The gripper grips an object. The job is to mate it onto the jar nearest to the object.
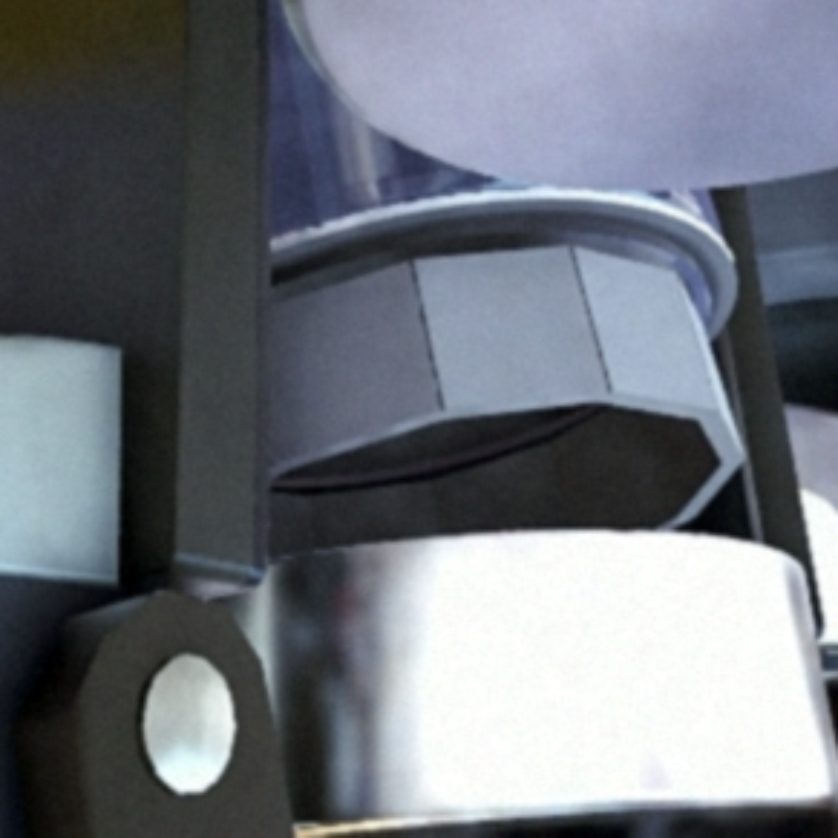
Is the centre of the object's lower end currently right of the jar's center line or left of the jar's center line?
Left
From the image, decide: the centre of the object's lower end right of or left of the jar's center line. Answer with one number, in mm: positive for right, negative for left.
-1.6
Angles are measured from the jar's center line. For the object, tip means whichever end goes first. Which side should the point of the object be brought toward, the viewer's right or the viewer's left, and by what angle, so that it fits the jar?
The viewer's left, 7°
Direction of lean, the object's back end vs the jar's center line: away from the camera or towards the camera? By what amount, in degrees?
Away, 6°
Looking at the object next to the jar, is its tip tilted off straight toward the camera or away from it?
Its tip is tilted off toward the camera.
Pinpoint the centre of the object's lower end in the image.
(441, 612)
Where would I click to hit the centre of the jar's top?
(451, 525)
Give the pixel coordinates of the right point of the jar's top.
(744, 455)
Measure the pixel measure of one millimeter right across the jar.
16.3
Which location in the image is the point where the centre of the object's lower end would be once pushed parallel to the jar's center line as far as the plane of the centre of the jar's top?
(425, 533)
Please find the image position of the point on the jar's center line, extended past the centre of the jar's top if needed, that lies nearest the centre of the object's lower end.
(467, 604)
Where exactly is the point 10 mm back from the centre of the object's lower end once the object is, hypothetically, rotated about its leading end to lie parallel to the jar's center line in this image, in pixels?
(478, 798)
